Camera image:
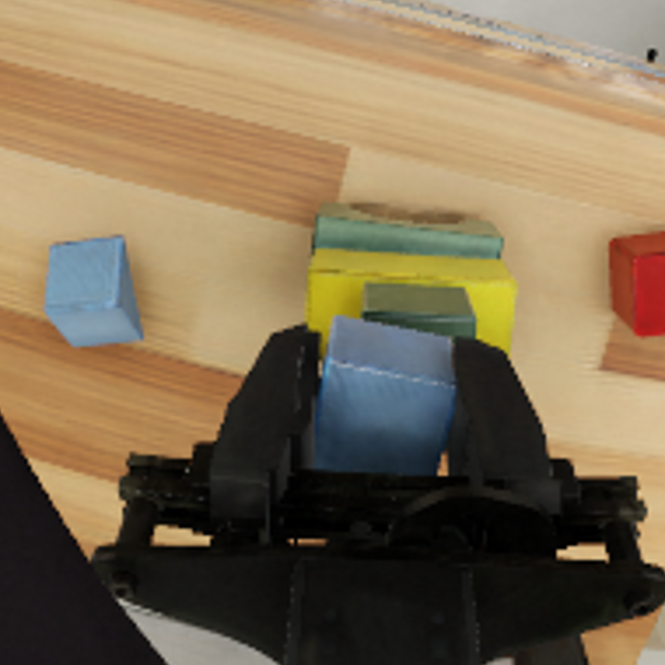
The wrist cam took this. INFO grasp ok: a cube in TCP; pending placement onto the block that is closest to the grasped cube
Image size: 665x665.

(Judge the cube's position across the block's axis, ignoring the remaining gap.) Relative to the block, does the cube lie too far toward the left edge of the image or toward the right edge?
It lies too far toward the left edge.
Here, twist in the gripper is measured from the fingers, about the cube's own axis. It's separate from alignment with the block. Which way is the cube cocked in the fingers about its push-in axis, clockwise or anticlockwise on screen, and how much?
clockwise, 9°
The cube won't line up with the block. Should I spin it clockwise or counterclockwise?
Spin it 9° counterclockwise.
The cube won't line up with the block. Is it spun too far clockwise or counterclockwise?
It's spun 9° too far clockwise.
